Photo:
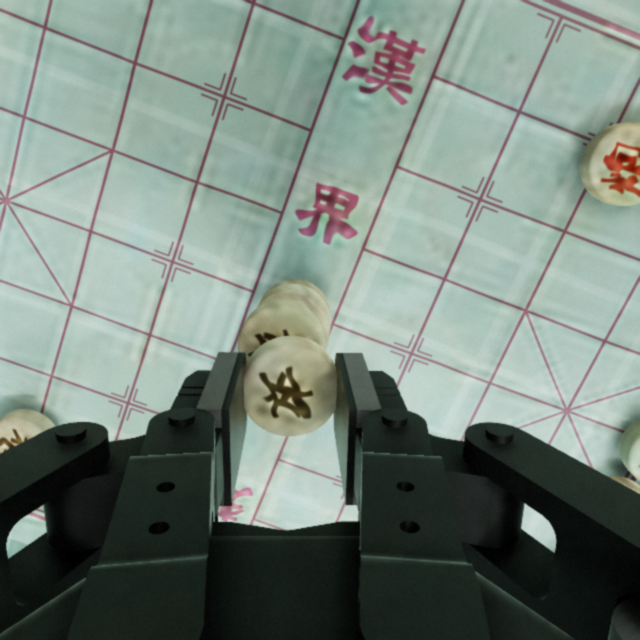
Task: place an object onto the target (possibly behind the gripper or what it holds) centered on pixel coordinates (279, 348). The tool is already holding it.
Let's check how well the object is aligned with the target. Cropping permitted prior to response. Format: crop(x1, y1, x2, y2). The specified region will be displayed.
crop(150, 250, 370, 470)
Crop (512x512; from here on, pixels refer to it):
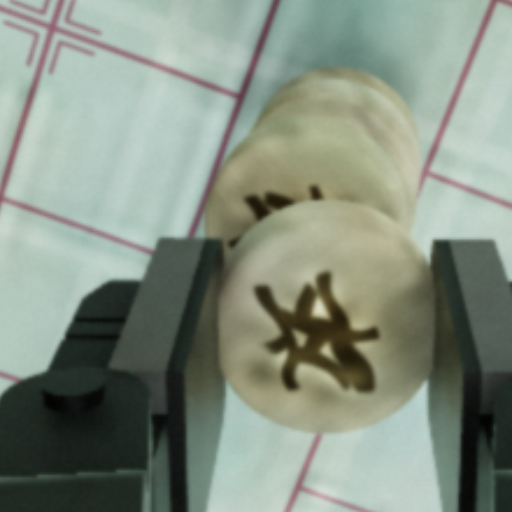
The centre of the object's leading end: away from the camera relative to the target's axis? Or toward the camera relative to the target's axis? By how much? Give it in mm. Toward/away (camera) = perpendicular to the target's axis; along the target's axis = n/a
away, 2 mm
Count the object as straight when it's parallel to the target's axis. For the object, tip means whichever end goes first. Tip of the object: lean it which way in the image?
Right
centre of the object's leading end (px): x=327, y=299
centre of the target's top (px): x=302, y=230
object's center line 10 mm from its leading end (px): x=326, y=335
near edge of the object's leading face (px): x=358, y=199
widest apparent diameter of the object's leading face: 219 px
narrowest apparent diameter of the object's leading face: 201 px
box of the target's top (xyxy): [202, 132, 402, 323]
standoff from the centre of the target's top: 14 mm
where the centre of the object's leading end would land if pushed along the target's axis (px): x=338, y=257
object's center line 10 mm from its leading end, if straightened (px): x=318, y=333
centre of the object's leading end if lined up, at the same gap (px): x=288, y=270
